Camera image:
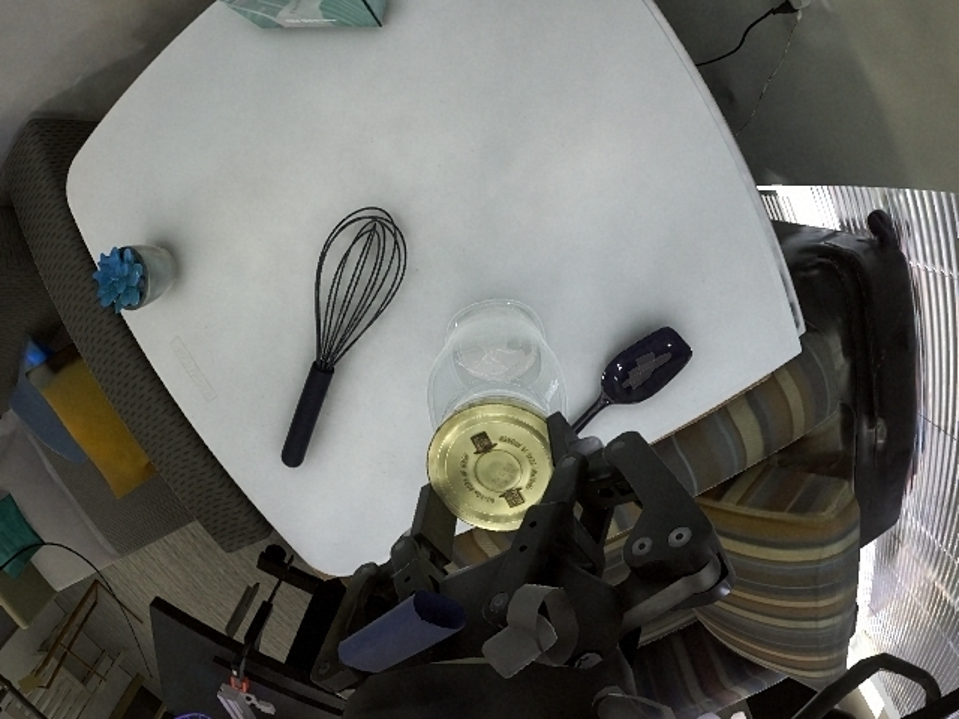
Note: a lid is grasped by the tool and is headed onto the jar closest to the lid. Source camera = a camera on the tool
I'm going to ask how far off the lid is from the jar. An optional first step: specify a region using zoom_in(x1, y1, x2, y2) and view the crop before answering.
zoom_in(380, 330, 620, 570)
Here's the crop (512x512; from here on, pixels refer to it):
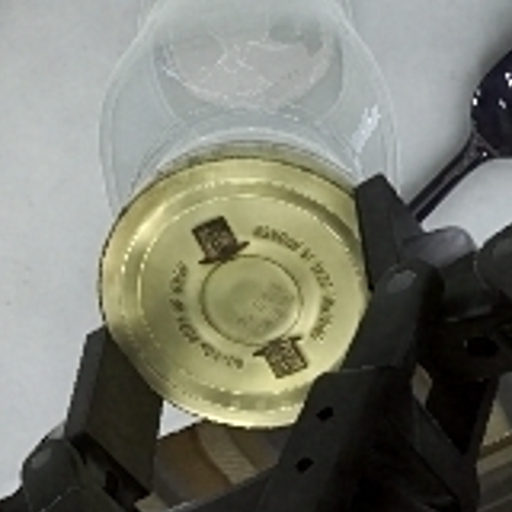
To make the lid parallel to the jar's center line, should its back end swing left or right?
Right
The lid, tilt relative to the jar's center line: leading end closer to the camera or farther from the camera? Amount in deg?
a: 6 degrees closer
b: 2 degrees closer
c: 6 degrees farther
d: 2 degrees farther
c
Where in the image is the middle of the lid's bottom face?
x=254, y=280
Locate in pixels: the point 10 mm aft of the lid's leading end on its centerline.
x=249, y=300
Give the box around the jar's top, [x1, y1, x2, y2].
[127, 124, 376, 340]
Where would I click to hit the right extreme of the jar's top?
x=377, y=236
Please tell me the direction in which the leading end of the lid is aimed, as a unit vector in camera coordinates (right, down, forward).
[0.15, -0.22, 0.96]
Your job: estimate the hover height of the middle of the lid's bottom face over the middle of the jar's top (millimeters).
18.5 mm
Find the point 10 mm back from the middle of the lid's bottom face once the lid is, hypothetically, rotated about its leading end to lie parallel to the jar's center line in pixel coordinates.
x=255, y=305
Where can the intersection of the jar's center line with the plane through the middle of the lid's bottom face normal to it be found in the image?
x=251, y=279
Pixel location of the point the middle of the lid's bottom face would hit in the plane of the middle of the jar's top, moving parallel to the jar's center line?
x=253, y=239
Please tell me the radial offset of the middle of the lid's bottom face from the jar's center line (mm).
0.6 mm
